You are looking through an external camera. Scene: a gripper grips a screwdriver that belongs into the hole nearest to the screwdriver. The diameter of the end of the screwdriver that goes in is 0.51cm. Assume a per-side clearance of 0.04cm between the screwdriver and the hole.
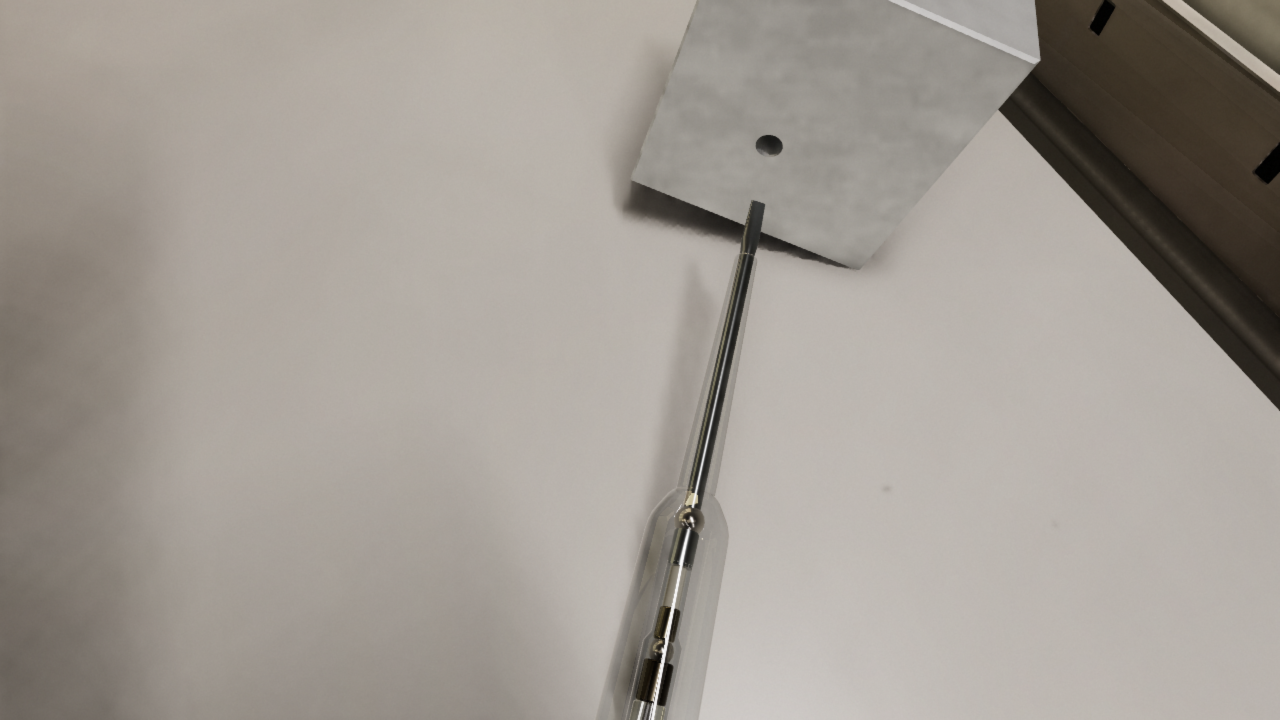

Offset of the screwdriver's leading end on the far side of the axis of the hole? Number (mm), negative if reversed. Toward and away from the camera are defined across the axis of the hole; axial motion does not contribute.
-1.5

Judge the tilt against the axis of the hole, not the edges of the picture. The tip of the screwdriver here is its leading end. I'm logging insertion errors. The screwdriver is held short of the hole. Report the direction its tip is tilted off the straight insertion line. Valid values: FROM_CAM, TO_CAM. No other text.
TO_CAM

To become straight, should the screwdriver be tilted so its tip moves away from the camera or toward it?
It should be tilted so its tip moves away from the camera.

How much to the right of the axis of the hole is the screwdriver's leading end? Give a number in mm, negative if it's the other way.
+0.4

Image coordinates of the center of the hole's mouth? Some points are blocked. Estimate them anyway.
x=769, y=146

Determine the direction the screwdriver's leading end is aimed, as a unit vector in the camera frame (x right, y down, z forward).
[0.24, -0.89, 0.40]

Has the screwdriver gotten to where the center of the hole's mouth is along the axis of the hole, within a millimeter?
No

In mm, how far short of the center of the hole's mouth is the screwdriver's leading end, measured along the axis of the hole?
19.3 mm

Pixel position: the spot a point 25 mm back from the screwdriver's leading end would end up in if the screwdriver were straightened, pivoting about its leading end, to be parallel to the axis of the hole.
x=737, y=296

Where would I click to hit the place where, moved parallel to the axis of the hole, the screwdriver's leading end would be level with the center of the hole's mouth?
x=772, y=140
